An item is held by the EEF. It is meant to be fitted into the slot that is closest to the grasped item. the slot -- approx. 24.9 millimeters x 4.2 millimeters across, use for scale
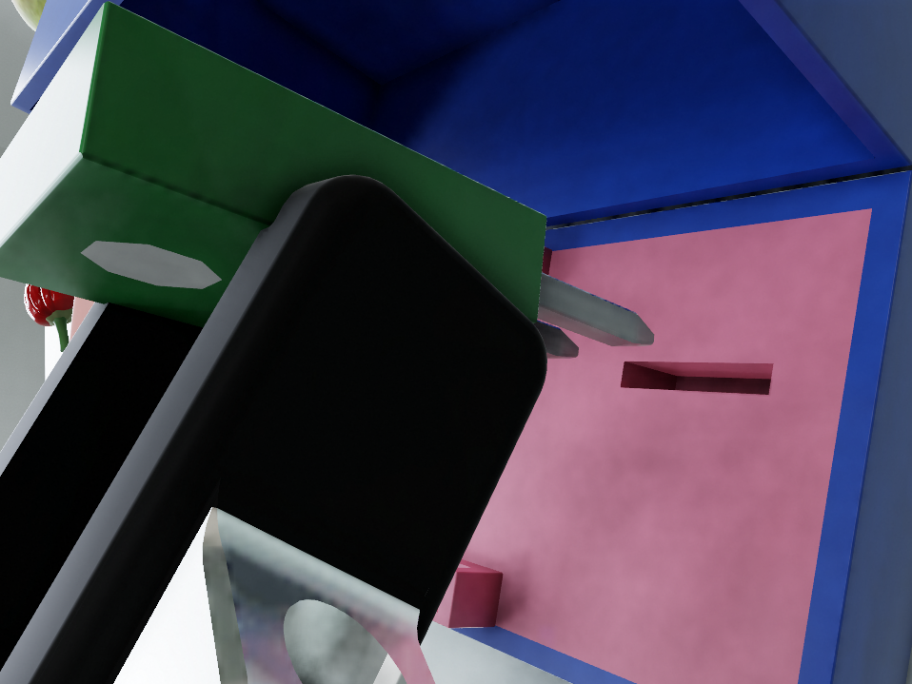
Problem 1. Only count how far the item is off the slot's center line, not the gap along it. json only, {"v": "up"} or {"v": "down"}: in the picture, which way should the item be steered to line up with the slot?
{"v": "up"}
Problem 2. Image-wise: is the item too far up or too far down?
Too far down
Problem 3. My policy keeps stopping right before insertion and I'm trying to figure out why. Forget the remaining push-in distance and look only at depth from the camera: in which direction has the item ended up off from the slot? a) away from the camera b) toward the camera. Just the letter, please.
b
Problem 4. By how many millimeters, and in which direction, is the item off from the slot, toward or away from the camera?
7 mm toward the camera
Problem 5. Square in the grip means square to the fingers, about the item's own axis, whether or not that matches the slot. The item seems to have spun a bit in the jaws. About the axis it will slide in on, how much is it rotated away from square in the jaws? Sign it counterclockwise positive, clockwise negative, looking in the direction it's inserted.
9°
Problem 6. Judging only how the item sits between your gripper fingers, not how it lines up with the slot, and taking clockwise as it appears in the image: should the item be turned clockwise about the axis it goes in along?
Yes
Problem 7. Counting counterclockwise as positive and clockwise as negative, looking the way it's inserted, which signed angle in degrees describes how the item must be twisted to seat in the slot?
-8°
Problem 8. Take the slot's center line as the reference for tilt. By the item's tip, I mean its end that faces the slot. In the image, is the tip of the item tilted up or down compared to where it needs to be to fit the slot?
down
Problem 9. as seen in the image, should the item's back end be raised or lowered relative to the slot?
it should be lowered.
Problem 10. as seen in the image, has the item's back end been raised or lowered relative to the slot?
it's been raised.
